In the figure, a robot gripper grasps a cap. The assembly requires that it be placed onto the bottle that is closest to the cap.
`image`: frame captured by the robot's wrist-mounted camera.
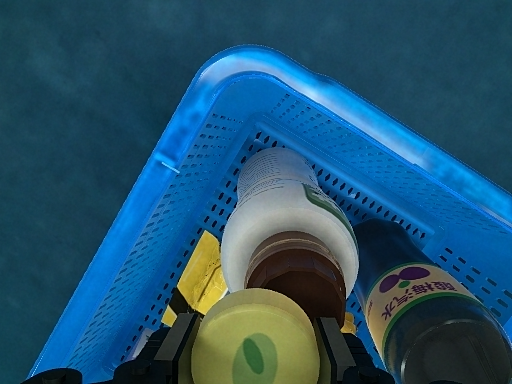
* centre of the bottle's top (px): [298, 311]
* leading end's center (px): [256, 342]
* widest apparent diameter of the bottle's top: 95 px
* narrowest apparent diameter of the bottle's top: 86 px
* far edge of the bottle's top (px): [301, 354]
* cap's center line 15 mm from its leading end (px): [254, 367]
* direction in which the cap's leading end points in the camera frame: [0.03, -0.16, 0.99]
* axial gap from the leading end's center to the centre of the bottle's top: 9.4 mm
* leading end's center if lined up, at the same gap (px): [301, 324]
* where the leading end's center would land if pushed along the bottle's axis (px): [256, 328]
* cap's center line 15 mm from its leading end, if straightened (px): [255, 370]
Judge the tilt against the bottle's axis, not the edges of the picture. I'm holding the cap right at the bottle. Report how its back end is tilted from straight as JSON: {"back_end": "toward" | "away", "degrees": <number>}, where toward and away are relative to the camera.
{"back_end": "toward", "degrees": 4}
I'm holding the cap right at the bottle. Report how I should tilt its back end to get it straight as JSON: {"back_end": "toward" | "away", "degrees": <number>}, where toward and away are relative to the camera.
{"back_end": "away", "degrees": 4}
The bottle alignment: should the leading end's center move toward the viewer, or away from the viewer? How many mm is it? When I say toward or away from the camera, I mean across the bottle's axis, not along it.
toward, 5.6 mm
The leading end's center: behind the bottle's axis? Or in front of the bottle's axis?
behind
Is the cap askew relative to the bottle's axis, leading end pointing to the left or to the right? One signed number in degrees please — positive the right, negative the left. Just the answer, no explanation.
1
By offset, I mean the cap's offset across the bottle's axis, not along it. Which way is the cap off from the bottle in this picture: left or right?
left
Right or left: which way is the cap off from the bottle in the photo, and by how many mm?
Left, 15.4 mm
